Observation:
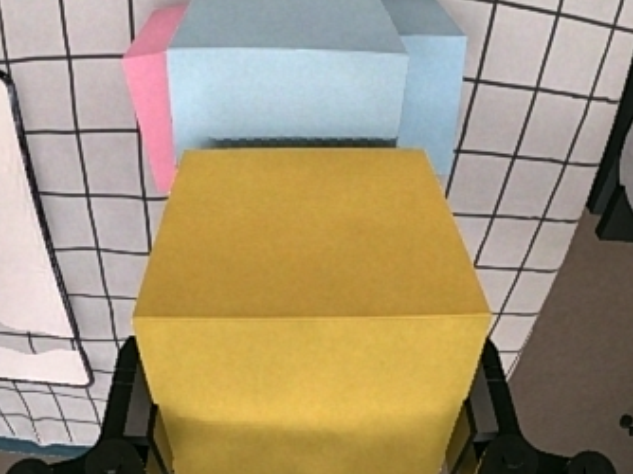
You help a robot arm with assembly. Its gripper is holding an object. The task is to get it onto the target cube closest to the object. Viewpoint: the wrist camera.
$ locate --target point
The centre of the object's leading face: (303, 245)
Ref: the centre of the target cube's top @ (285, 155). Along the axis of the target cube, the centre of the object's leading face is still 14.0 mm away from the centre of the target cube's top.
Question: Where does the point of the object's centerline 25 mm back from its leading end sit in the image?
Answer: (305, 298)
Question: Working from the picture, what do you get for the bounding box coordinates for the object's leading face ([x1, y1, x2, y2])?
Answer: [183, 148, 424, 325]
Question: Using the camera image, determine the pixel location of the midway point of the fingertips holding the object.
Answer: (308, 335)
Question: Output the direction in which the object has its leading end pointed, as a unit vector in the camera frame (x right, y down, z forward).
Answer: [-0.01, -0.60, 0.80]
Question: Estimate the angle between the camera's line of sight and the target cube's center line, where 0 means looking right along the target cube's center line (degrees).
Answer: 32
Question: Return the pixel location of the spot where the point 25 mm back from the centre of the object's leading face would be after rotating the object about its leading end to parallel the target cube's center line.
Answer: (306, 302)
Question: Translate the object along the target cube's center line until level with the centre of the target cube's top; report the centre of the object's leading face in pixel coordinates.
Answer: (302, 218)
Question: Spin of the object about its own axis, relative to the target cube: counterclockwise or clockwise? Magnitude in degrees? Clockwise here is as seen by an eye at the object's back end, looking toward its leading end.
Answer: 2 degrees counterclockwise
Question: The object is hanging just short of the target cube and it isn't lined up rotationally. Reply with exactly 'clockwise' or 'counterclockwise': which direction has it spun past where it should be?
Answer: counterclockwise
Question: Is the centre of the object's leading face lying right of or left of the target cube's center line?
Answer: Right
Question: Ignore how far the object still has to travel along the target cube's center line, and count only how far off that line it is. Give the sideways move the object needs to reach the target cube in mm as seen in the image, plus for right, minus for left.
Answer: -5.0 mm
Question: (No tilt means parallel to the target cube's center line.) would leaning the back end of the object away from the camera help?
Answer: yes
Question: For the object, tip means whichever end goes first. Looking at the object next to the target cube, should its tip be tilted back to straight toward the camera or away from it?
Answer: Its tip should be tilted back toward the camera.
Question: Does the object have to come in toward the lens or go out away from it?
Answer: in
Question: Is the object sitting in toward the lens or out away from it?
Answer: out
